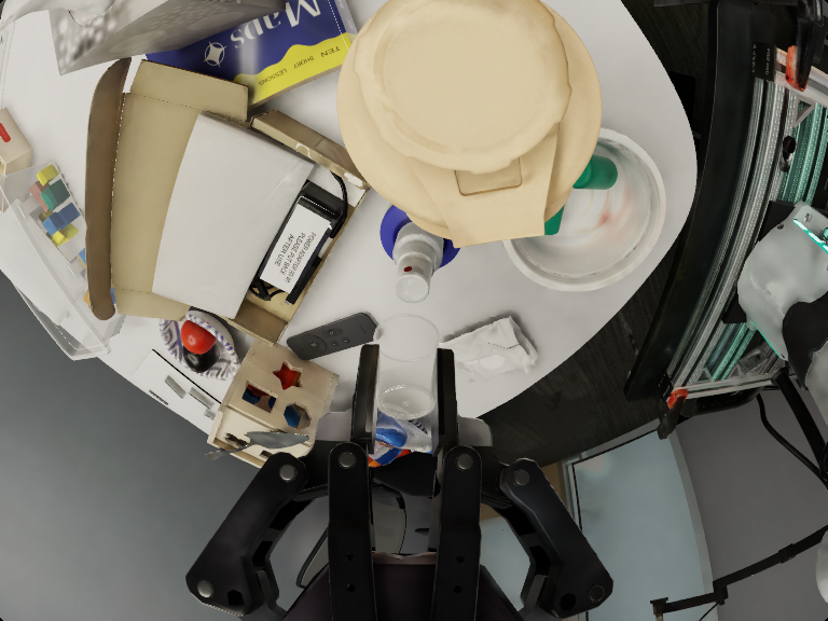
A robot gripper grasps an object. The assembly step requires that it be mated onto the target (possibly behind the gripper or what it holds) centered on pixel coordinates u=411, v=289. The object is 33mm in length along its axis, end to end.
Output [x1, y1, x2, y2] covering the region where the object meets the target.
[260, 250, 490, 480]
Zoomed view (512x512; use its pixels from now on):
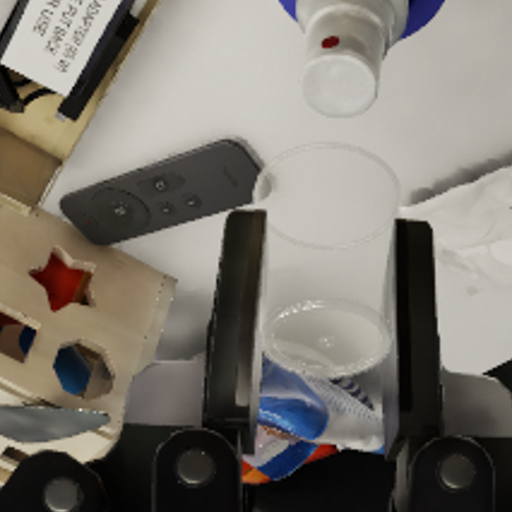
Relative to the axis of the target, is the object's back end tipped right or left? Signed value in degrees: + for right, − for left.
6
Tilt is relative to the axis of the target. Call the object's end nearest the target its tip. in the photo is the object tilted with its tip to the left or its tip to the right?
left
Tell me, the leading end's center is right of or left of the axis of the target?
Right
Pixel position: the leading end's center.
(327, 197)
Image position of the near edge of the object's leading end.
(337, 141)
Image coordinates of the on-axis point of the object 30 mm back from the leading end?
(326, 328)
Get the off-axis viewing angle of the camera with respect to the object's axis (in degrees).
44°
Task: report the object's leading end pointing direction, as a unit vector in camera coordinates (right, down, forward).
[-0.01, -0.64, 0.77]
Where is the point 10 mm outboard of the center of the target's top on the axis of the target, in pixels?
(332, 117)
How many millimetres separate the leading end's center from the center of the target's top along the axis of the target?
32.9 mm
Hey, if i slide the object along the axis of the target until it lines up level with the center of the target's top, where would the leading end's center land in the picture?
(345, 90)
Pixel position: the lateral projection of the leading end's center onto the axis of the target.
(319, 195)
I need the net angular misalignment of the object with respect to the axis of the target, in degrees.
6°
